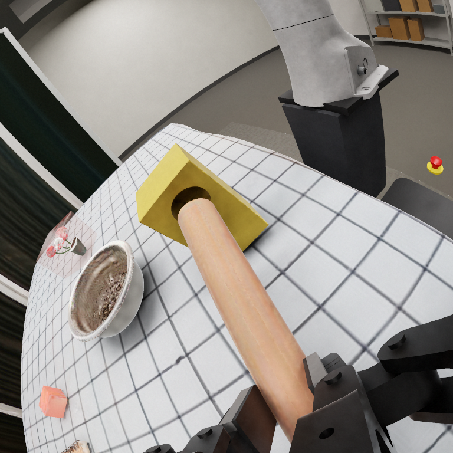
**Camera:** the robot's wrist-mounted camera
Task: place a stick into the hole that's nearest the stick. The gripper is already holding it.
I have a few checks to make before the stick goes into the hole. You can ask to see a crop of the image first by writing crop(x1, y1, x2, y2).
crop(100, 110, 330, 340)
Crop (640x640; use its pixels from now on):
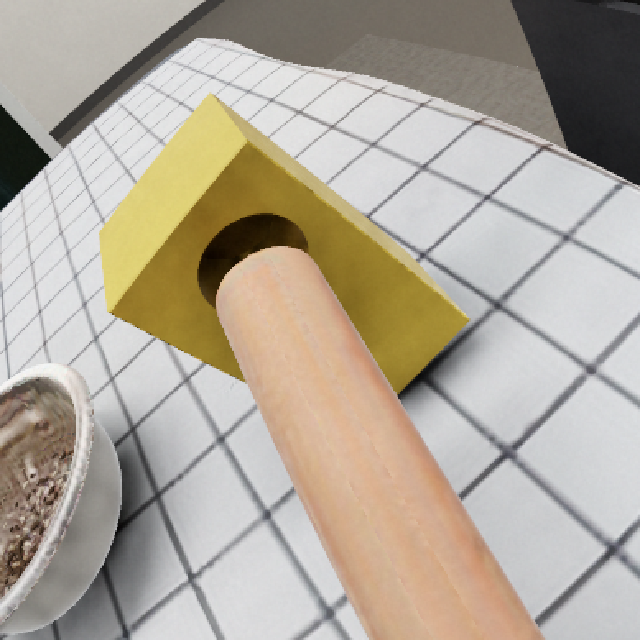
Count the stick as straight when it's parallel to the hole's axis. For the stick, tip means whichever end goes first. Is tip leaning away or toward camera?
toward
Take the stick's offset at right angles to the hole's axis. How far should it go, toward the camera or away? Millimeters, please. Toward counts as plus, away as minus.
-6.4 mm
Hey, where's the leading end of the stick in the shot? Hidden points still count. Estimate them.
(262, 283)
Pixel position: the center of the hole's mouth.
(254, 266)
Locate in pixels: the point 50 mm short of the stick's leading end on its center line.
(347, 446)
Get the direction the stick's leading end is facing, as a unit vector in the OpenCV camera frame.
[-0.42, -0.70, 0.58]
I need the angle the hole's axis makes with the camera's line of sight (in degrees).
33°
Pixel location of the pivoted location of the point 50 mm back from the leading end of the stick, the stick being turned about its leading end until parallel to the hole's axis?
(334, 417)
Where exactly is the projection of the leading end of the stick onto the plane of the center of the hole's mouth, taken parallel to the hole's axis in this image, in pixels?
(244, 249)
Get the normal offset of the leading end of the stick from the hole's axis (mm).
6.4 mm
